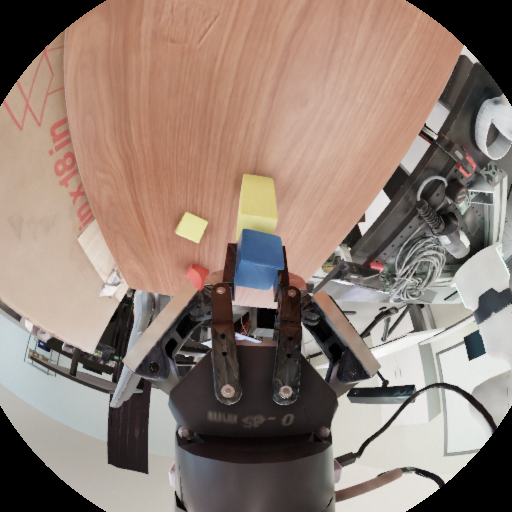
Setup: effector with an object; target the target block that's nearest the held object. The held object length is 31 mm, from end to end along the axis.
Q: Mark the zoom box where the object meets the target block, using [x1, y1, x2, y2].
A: [210, 180, 310, 280]
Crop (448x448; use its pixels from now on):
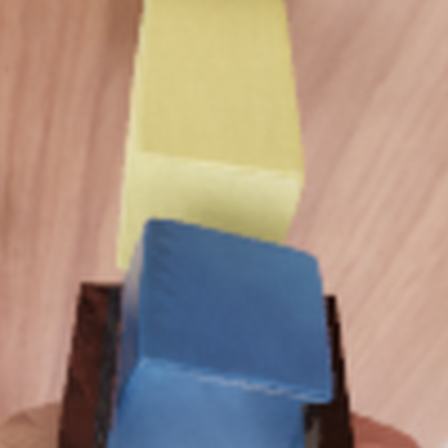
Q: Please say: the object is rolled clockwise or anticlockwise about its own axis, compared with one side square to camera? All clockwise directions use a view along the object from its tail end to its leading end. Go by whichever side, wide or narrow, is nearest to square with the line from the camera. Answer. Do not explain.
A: Clockwise
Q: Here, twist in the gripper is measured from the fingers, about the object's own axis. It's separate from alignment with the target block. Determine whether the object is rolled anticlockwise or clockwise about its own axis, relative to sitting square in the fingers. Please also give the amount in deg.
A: 13.6° clockwise
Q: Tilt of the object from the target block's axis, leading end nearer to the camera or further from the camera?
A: Further
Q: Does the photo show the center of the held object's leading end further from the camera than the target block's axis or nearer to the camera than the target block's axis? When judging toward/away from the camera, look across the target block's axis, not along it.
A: Further
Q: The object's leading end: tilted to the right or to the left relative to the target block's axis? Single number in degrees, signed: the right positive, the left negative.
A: 0.2
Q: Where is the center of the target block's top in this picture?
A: (206, 229)
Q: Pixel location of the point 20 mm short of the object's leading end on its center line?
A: (208, 382)
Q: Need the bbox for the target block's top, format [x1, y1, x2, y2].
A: [114, 156, 309, 292]
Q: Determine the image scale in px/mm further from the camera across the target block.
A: 4.0
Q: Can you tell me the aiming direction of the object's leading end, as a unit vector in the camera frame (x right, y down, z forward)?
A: [0.00, -0.76, 0.65]
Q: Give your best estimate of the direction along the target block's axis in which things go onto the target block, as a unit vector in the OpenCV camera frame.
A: [0.00, -0.80, 0.60]
